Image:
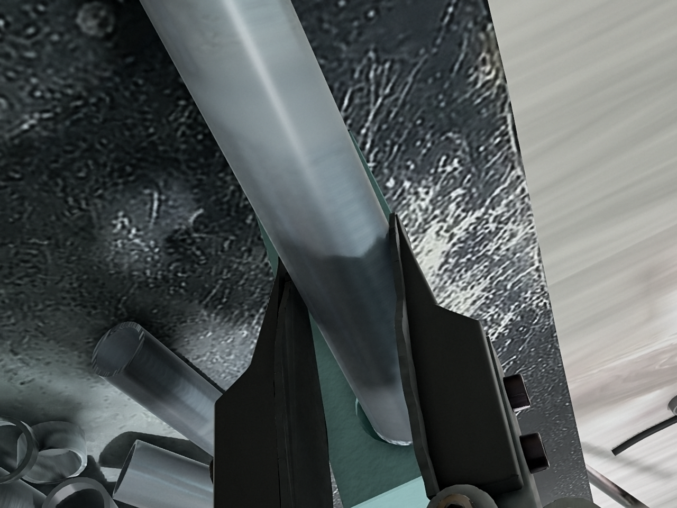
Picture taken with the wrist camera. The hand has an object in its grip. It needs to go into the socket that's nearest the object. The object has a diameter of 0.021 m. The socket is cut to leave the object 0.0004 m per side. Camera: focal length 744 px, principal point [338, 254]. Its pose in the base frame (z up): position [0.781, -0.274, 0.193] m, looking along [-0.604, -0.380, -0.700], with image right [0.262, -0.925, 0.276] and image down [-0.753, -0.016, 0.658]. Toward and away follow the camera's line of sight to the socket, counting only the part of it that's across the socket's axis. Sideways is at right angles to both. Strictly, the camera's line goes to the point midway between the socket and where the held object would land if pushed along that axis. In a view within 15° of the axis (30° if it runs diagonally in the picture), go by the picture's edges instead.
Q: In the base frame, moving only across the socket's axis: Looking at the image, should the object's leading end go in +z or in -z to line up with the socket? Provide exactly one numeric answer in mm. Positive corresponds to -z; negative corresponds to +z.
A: 5.3
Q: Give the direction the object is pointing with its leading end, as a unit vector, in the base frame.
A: [-0.79, -0.56, 0.26]
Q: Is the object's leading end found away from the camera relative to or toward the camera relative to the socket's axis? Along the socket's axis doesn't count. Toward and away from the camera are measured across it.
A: Toward
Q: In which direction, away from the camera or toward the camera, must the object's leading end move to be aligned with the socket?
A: Away
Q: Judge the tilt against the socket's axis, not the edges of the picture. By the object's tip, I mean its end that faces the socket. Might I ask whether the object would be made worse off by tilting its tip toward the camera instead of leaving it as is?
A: Yes
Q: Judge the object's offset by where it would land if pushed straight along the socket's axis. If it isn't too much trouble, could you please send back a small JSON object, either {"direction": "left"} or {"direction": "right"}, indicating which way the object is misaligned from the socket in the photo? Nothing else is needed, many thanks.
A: {"direction": "right"}
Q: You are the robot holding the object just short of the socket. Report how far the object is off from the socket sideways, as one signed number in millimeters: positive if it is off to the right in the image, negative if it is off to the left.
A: +2.1 mm
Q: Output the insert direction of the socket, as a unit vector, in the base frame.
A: [-0.80, -0.59, 0.00]
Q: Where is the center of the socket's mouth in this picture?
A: [400, 399]
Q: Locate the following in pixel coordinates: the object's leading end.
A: [416, 406]
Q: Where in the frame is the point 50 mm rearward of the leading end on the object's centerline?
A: [328, 227]
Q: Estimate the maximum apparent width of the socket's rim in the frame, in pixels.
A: 96 px
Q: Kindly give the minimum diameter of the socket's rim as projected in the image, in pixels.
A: 83 px
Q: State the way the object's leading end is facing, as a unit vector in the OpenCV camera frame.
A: [0.38, 0.77, 0.51]
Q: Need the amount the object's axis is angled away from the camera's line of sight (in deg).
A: 47°
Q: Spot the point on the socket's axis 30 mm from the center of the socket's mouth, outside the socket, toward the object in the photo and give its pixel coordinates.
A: [358, 327]
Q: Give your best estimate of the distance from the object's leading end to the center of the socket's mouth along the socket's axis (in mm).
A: 2.9 mm
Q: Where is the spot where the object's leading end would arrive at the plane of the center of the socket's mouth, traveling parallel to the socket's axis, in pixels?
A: [419, 412]
